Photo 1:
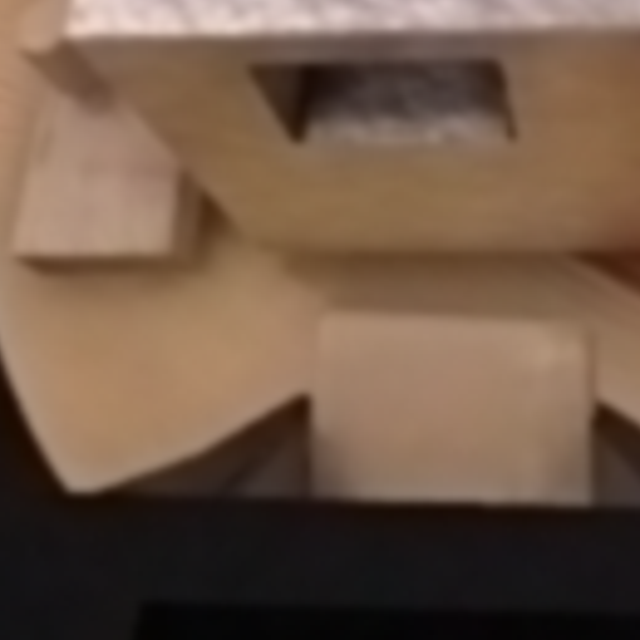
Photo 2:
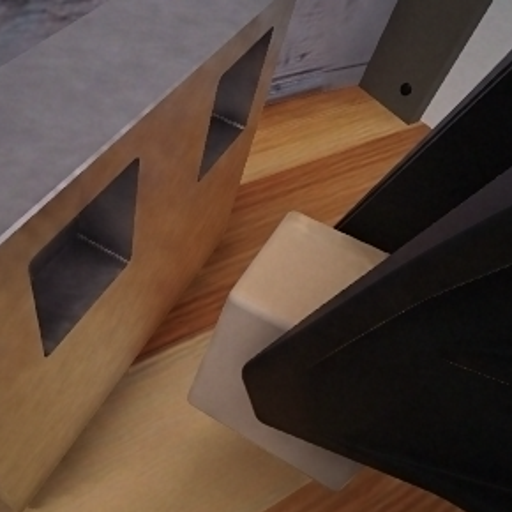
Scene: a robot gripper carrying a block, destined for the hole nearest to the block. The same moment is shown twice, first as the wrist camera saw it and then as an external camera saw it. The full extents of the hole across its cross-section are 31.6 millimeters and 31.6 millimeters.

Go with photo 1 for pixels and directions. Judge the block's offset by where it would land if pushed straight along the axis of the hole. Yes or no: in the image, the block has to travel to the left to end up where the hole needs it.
Yes
